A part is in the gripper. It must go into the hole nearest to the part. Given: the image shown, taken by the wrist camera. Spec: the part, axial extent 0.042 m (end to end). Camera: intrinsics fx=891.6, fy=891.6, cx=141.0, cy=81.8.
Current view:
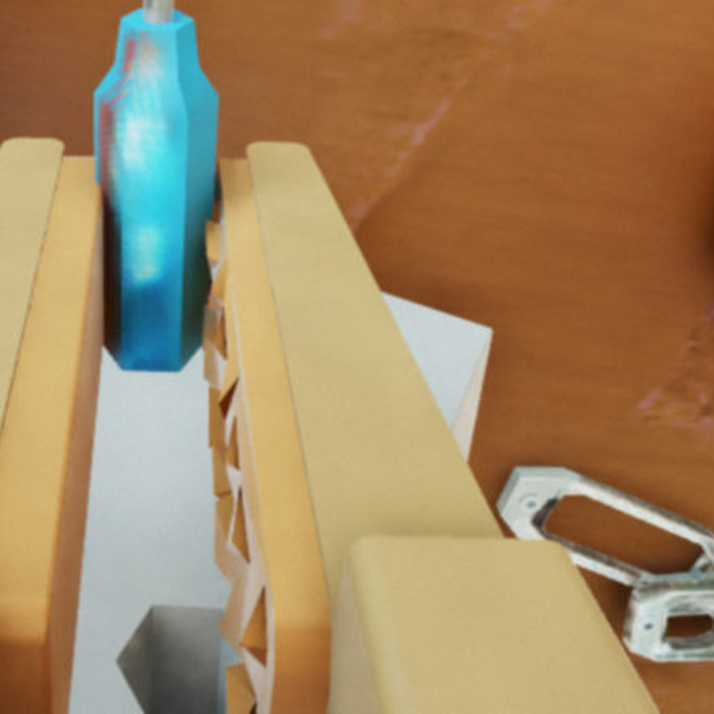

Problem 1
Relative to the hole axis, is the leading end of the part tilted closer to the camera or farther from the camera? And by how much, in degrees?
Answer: 1 degree farther
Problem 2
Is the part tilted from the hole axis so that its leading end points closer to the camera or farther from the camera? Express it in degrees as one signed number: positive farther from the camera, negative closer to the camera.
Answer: 1
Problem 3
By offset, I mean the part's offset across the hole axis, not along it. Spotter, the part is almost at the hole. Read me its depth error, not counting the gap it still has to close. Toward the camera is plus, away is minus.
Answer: -2.5 mm
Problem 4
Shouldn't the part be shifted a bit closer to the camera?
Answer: Yes
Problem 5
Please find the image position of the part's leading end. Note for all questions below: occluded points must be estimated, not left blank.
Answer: (151, 347)
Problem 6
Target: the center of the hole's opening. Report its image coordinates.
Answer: (190, 665)
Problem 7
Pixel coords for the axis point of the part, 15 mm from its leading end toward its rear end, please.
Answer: (154, 162)
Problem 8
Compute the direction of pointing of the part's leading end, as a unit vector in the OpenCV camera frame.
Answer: [-0.01, 0.92, 0.40]
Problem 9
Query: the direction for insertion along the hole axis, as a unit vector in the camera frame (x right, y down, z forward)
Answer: [-0.01, 0.92, 0.38]
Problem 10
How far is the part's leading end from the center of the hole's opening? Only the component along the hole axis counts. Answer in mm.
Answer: 29.7 mm
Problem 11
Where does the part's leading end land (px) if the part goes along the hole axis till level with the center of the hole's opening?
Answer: (147, 633)
